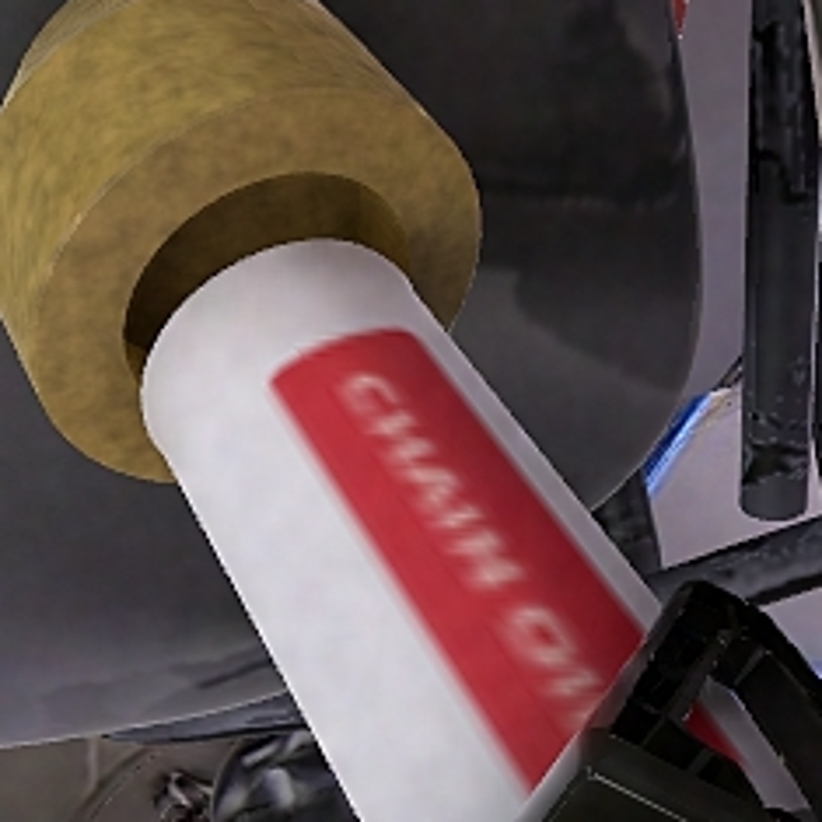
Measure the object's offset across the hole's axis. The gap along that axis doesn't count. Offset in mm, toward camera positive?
-9.1 mm
